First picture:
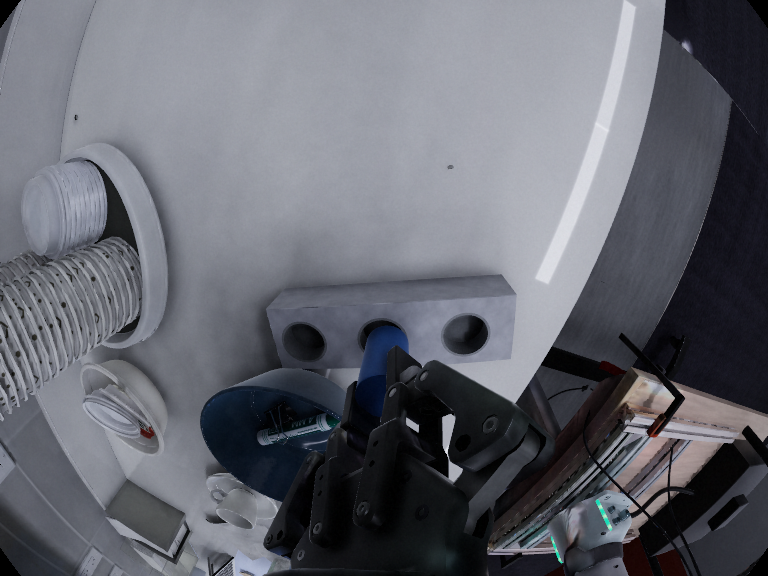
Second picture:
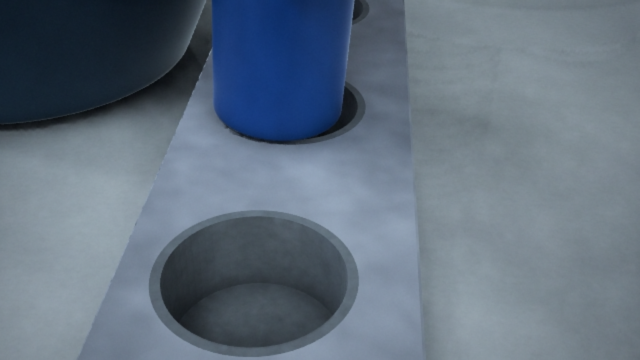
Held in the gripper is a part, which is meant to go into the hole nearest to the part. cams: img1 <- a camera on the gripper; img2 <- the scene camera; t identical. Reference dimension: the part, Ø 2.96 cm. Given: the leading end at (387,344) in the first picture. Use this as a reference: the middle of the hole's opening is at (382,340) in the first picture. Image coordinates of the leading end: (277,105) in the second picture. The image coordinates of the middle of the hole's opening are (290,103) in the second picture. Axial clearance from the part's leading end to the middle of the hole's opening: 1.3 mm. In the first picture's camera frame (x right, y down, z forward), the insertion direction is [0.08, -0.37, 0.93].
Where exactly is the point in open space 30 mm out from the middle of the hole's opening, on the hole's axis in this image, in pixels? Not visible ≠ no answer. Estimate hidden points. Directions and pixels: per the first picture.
(378,365)

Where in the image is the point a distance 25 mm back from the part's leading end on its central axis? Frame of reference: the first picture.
(385,363)

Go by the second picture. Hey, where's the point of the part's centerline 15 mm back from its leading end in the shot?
(280,47)

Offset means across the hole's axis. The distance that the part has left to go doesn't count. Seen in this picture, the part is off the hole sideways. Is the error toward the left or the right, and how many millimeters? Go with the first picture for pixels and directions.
Toward the right, 4.0 mm

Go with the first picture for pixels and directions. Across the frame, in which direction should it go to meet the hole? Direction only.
left

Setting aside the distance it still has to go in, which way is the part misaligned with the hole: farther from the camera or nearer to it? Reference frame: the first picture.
Farther

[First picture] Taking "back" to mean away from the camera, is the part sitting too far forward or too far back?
too far back

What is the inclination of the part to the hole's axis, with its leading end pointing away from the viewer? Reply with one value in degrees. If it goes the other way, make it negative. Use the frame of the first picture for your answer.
3

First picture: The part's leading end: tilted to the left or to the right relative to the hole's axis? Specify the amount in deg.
left, 1 degree

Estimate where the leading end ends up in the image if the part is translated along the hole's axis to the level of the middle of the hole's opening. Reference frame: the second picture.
(277,110)

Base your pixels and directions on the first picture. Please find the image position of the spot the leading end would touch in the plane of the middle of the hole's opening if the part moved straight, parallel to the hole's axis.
(387,343)

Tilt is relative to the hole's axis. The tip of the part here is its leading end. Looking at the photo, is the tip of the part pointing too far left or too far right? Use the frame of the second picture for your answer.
It's pointing too far left.
